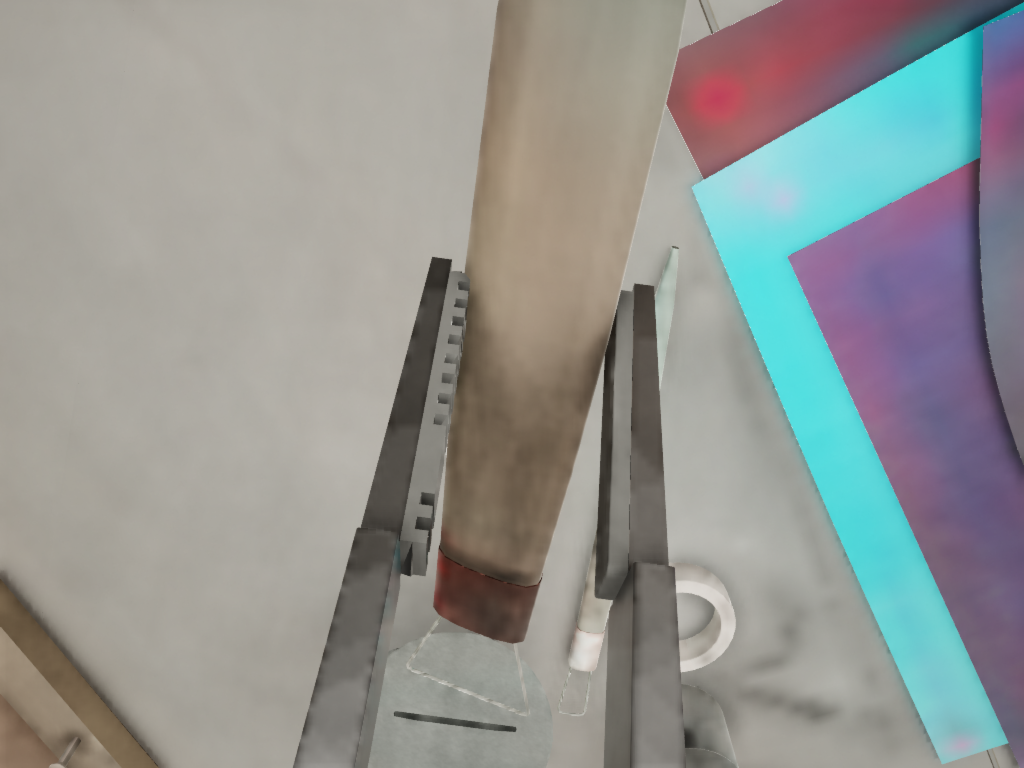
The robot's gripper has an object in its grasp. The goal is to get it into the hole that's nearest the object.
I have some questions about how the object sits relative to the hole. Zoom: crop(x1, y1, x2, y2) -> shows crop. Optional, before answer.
crop(210, 278, 700, 768)
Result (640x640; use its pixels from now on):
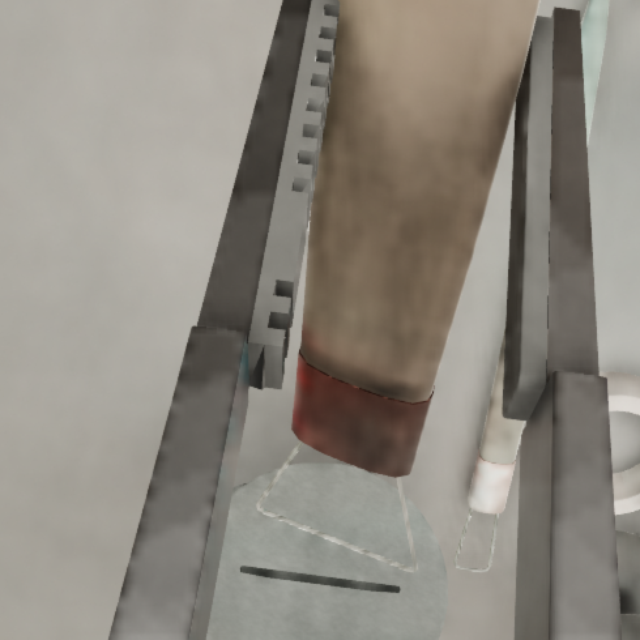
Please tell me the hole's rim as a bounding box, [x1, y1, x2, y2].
[240, 566, 400, 592]
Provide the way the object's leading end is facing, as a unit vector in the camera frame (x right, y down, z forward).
[-0.12, 0.68, 0.72]
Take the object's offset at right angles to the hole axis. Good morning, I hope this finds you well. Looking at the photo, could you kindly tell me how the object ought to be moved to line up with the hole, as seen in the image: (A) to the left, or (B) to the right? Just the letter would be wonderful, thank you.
A
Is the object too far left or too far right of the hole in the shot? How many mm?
Right, 1.9 mm
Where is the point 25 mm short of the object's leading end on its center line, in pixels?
[344, 494]
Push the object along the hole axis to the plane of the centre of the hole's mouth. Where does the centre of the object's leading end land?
[324, 597]
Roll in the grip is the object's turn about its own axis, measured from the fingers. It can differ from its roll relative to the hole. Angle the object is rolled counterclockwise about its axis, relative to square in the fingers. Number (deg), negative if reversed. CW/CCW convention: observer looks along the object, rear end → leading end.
-15
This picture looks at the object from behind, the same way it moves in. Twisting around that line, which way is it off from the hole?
Clockwise.
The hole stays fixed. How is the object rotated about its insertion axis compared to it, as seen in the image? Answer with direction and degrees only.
clockwise 15 degrees
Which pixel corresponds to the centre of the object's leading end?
[335, 541]
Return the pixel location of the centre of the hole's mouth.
[320, 580]
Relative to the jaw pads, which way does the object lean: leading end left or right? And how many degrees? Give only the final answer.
1 degree left
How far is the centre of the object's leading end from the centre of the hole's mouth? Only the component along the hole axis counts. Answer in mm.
34.0 mm
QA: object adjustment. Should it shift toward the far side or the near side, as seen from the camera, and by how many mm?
Far side, 4.3 mm
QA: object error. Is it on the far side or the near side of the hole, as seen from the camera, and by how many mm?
Near side, 4.3 mm
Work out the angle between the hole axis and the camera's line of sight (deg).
23
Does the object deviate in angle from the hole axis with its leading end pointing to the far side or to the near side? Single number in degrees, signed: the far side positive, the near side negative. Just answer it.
1
